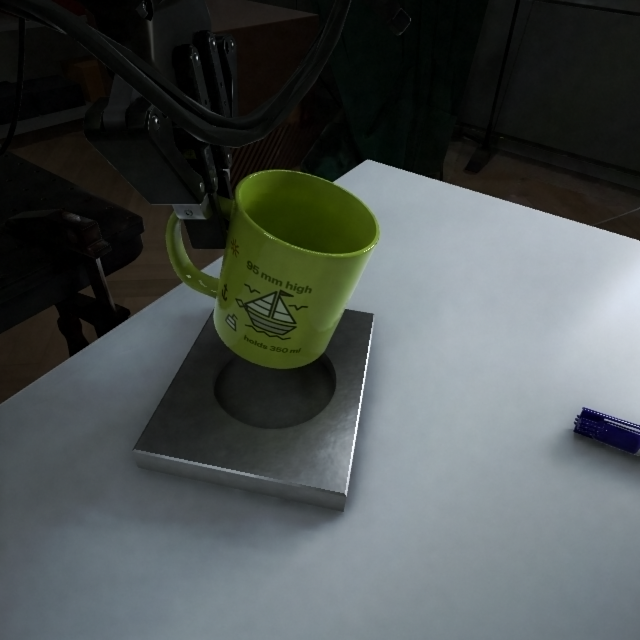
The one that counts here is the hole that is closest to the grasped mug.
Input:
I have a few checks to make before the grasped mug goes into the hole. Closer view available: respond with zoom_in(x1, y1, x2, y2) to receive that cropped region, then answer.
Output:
zoom_in(90, 180, 440, 530)
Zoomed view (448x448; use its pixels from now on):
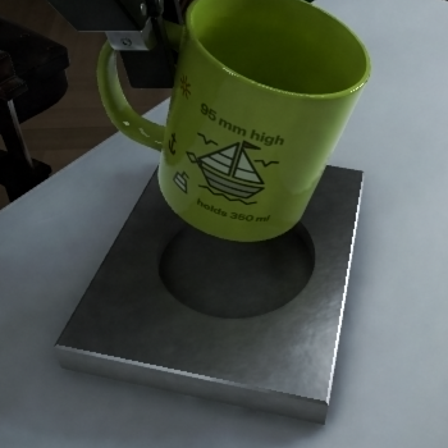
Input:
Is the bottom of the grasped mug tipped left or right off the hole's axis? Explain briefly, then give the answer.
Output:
Bottom at [234, 182]
50 mm back along its center line: [256, 114]
If it were straight, that would be at [233, 108]
The difference has a component of 23.0 px right
At about 2.02 px/mm, that's 23.0 / 2.02 = 11.4 mm
Its rear end leans asin(11.4 / 50) = 13° that way, so its bottom points left
Final answer: left
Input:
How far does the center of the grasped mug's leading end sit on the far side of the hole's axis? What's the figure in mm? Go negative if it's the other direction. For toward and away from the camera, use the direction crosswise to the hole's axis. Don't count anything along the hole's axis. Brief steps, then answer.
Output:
Bottom at [234, 182], hole at [236, 252]
Gap along the axis ≈ 24.4 mm
Pushed straight in, it lands at [234, 213]
Its miss has a component of 38.5 px to the far side
Scale that way ≈ 1.31 px/mm
Offset = 38.5 / 1.31 = 29.4 mm
Final answer: 29.4
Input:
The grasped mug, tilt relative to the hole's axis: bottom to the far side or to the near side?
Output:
far side
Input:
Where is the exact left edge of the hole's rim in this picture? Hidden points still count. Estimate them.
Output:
[156, 254]
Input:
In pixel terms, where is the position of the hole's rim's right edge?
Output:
[315, 249]
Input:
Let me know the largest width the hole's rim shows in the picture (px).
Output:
159 px
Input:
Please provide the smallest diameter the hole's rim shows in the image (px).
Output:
120 px
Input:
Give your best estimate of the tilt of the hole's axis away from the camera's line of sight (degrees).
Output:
41°
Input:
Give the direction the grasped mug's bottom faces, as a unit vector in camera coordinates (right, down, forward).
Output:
[-0.29, 0.69, 0.67]
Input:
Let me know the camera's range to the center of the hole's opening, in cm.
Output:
32.1 cm
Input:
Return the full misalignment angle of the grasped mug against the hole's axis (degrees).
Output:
14°
